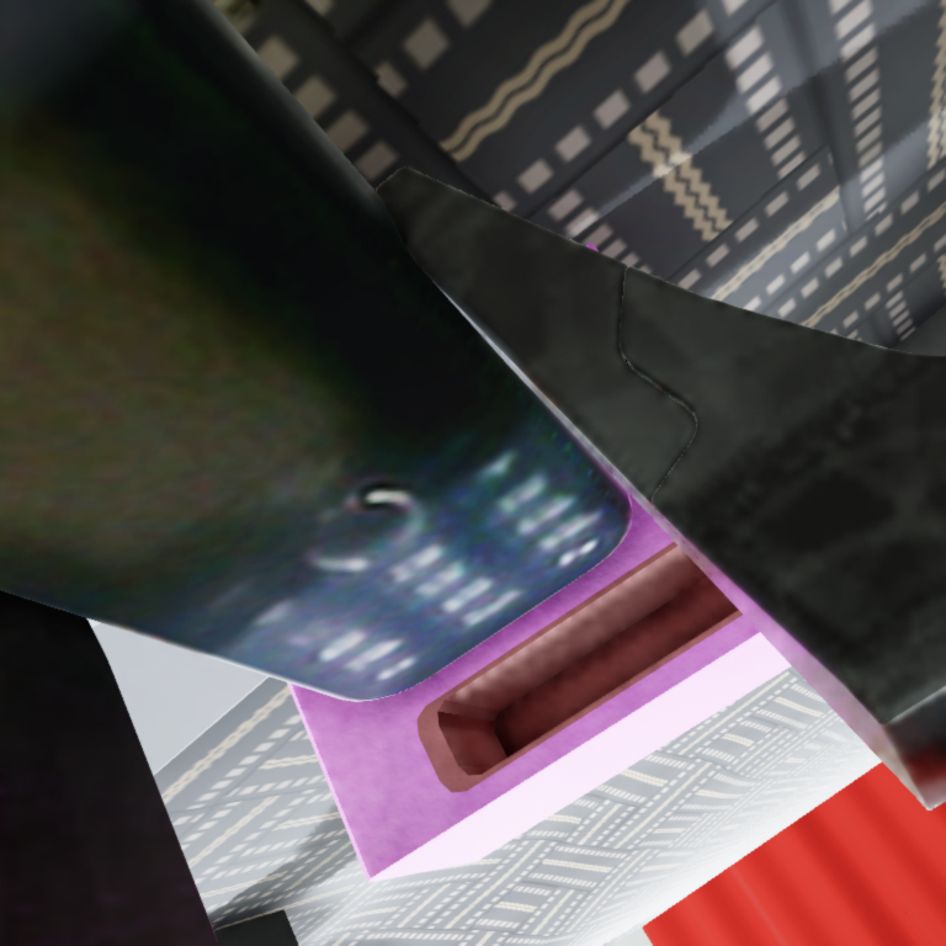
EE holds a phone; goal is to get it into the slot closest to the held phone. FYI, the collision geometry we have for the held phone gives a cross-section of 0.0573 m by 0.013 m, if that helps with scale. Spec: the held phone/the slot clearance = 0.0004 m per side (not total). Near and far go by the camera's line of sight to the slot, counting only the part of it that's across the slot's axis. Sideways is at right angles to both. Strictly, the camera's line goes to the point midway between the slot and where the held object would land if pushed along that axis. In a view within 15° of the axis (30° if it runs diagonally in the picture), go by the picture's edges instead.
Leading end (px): (499,597)
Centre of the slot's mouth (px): (591,652)
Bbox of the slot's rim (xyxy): [430, 519, 770, 783]
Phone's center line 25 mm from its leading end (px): (424,550)
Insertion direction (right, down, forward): [0.39, 0.30, 0.87]
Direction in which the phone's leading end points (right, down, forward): [0.46, 0.39, 0.80]
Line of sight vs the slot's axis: 17°
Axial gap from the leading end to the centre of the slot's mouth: 4 mm
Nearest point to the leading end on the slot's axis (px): (585,649)
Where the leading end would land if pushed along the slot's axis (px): (507,601)
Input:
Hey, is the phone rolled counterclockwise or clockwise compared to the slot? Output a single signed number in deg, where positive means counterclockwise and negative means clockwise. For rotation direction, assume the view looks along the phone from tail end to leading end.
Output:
-1
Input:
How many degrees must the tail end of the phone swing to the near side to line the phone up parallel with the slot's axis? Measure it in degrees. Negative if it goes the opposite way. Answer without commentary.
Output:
7
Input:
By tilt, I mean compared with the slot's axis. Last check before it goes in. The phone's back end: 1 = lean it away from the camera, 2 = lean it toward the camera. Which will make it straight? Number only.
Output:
2
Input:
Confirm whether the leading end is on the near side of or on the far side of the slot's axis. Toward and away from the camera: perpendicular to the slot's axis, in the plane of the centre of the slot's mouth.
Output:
Far side
